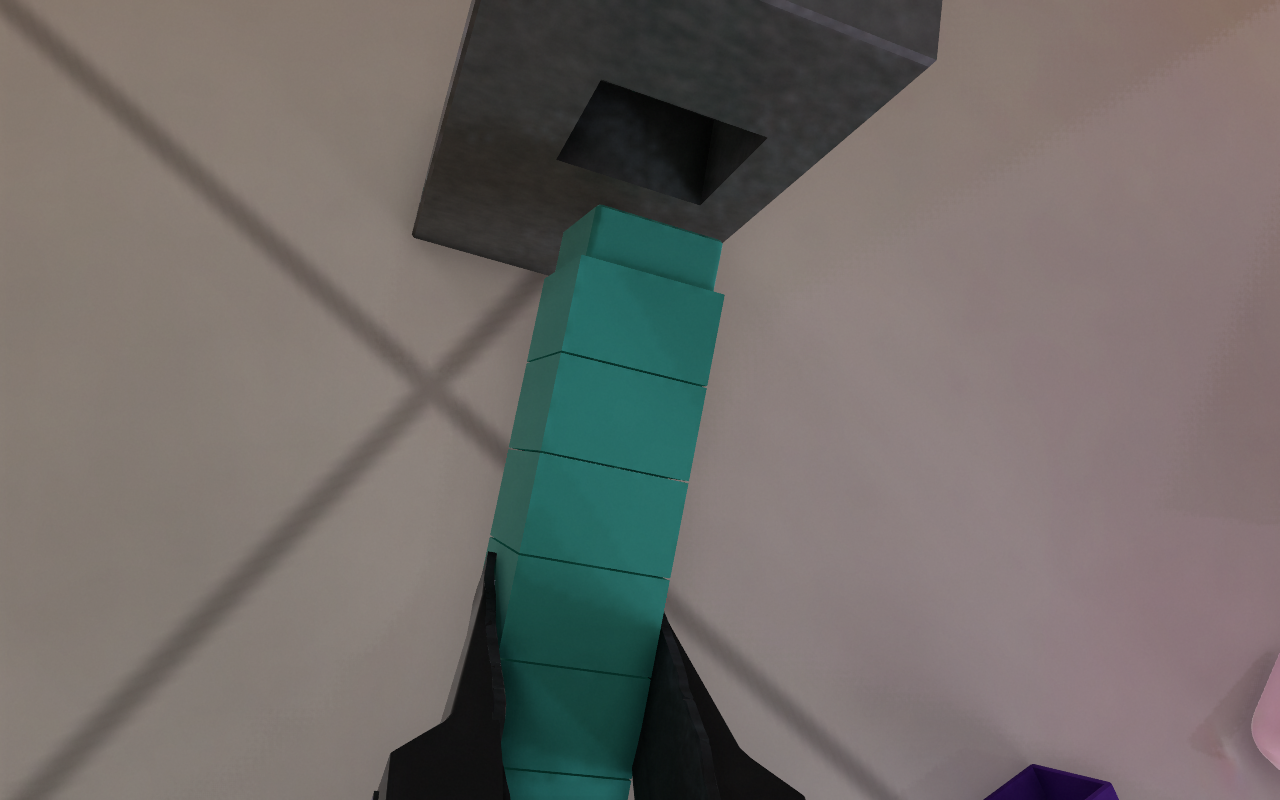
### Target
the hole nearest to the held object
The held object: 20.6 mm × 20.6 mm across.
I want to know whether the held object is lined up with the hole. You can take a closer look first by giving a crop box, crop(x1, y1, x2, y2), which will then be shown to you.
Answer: crop(190, 0, 980, 790)
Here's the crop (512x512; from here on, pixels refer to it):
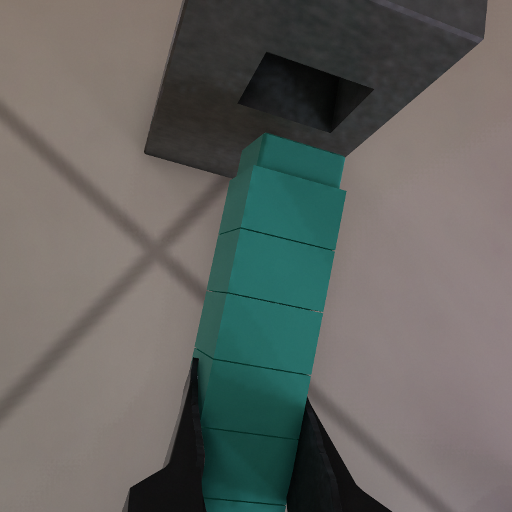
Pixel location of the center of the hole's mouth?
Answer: (301, 96)
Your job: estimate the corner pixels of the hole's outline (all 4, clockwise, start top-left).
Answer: (266, 51), (374, 89), (330, 133), (237, 103)
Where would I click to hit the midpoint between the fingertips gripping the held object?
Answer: (242, 378)
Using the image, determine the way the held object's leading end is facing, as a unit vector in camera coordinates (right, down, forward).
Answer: [0.19, -0.98, 0.10]
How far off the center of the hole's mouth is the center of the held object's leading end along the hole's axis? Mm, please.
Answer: 9 mm
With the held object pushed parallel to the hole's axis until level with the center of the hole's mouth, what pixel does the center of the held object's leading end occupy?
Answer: (298, 117)
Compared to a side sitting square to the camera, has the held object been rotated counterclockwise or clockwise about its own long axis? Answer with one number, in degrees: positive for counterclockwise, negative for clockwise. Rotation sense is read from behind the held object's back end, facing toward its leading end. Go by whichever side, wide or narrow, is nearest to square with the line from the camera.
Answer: -16
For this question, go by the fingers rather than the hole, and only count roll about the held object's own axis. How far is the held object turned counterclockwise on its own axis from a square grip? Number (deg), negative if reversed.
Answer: -2
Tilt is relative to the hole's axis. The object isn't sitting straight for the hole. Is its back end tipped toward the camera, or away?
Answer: Away
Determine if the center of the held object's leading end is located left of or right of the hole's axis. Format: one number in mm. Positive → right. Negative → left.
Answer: 0
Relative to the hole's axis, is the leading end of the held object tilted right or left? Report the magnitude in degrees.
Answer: Right, 1°
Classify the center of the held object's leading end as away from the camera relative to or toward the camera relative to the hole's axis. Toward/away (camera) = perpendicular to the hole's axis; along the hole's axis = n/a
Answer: Away
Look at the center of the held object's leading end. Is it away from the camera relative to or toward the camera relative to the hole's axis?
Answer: Away
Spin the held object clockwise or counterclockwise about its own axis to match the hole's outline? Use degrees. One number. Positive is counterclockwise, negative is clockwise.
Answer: +2
